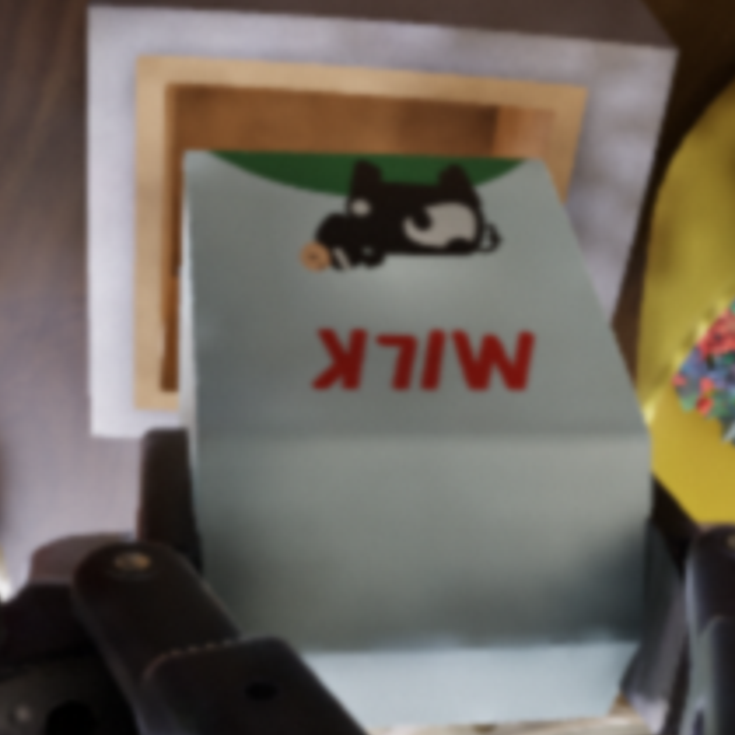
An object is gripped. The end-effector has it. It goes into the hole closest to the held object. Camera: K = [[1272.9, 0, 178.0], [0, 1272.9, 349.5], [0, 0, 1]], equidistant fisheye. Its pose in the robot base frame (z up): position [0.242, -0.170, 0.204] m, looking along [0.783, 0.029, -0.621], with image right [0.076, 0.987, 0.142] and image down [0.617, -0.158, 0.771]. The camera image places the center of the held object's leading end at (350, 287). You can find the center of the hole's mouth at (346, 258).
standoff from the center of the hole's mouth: 6.7 mm
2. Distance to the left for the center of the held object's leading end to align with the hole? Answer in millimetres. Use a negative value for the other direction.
0.1
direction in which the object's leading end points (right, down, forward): [-0.02, -0.69, 0.72]
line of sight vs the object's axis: 42°
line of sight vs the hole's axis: 33°
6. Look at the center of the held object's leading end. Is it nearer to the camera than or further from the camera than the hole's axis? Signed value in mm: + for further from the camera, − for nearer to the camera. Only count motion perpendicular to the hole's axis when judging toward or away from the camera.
1.0
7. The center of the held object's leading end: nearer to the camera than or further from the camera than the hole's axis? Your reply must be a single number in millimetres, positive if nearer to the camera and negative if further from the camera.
-1.0
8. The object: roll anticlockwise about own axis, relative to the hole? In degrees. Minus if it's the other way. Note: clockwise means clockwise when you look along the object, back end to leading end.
0
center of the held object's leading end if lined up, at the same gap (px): (348, 282)
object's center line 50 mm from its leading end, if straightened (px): (375, 519)
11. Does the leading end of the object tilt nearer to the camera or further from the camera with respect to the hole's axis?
nearer
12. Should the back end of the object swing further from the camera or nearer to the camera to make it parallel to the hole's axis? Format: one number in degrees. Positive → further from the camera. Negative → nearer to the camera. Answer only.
-8
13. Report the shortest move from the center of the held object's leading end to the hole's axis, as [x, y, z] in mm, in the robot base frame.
[-1.0, -0.2, -0.3]
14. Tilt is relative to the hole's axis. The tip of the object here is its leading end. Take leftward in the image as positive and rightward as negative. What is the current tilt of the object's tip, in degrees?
2°
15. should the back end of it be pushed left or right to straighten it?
left
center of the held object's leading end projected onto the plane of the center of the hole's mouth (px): (347, 264)
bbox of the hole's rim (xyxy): [156, 82, 558, 408]
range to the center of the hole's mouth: 19.8 cm
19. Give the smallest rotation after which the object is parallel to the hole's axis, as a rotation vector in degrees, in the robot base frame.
[3, -7, 0]
